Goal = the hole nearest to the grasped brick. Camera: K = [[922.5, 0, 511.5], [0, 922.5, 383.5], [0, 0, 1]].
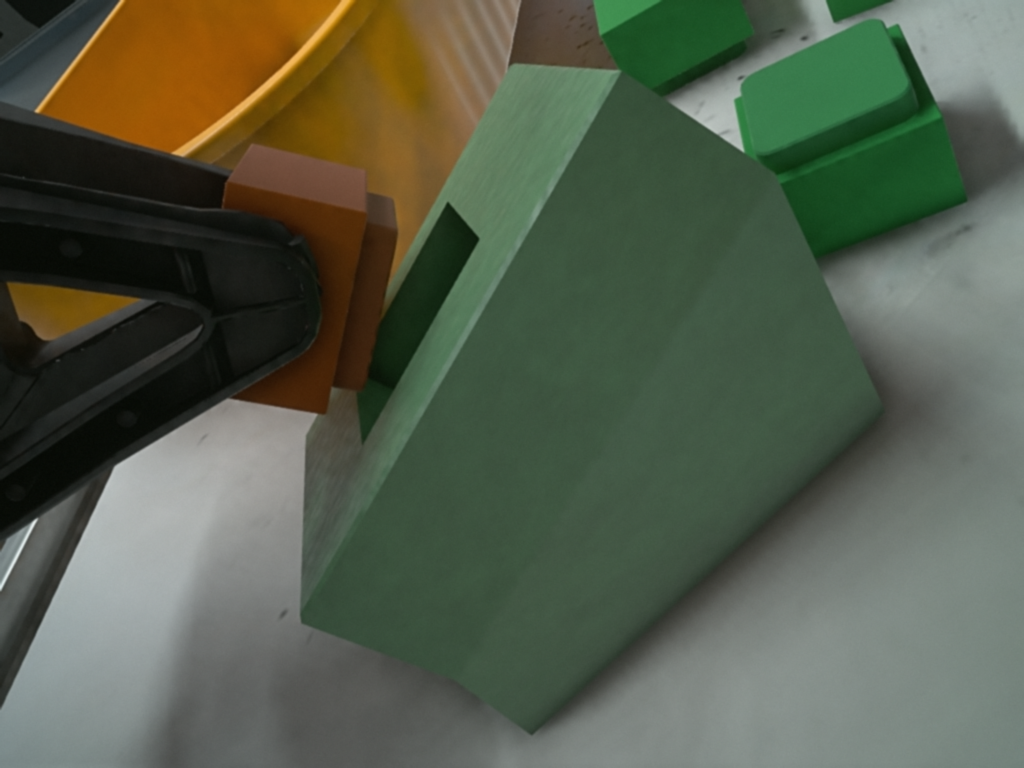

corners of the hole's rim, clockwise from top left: (447, 201), (480, 238), (362, 446), (353, 370)
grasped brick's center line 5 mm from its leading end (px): (348, 285)
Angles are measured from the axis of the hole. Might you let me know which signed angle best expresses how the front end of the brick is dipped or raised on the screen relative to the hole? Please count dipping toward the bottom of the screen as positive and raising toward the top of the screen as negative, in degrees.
-16°
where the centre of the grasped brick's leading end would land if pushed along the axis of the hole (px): (403, 304)
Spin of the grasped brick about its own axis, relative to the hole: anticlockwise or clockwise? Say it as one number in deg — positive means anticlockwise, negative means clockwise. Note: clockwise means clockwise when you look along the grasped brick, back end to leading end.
-5
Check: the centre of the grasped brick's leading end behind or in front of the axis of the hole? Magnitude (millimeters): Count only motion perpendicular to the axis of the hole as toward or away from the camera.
behind, 7 mm
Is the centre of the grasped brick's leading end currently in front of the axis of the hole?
no
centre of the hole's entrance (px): (408, 313)
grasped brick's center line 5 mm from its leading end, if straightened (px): (351, 277)
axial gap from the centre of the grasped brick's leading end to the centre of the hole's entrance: 4 mm
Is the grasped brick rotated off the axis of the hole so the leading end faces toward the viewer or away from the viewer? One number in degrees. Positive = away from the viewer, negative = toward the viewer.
-5
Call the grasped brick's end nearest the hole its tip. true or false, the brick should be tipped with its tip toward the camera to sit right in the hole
false
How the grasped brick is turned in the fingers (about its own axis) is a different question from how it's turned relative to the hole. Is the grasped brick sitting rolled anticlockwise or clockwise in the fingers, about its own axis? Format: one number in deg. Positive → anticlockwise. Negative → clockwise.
0
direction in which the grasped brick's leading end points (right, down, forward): [0.96, 0.18, 0.23]
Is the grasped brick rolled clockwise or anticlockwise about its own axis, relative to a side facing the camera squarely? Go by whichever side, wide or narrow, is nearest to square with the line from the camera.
clockwise
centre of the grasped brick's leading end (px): (379, 292)
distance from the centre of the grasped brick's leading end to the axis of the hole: 7 mm
